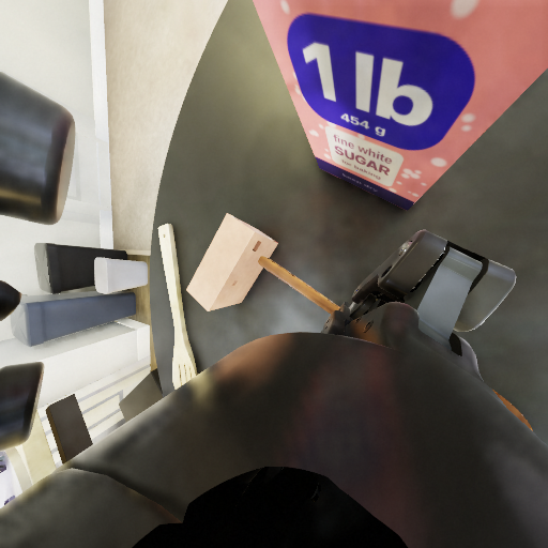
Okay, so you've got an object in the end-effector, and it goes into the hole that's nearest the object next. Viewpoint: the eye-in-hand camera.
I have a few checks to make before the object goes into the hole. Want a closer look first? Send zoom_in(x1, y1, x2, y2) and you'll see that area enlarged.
zoom_in(220, 200, 330, 310)
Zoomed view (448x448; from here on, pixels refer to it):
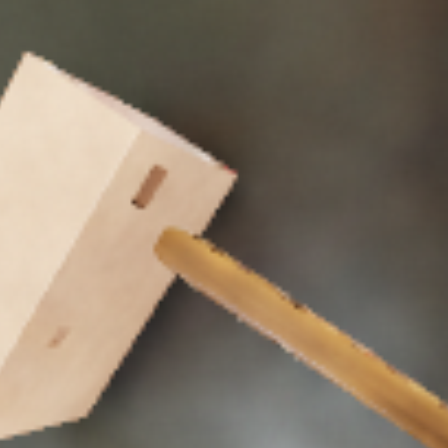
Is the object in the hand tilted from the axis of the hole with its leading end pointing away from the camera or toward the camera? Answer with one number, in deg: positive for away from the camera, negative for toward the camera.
-4
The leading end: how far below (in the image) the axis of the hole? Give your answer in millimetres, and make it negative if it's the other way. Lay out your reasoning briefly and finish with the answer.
Leading end at (162, 237), hole at (149, 187)
Gap along the axis ≈ 9.8 mm
Pushed straight in, it lands at (133, 216)
Its miss has a component of 33.3 px down in the image
Scale that way ≈ 4.05 px/mm
Offset = 33.3 / 4.05 = 8.2 mm
Answer: 8.2
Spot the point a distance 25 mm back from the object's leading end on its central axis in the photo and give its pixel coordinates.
(245, 294)
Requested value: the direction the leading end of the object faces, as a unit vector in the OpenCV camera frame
[-0.79, -0.56, 0.25]
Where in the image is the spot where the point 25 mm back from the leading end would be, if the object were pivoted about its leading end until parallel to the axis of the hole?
(242, 295)
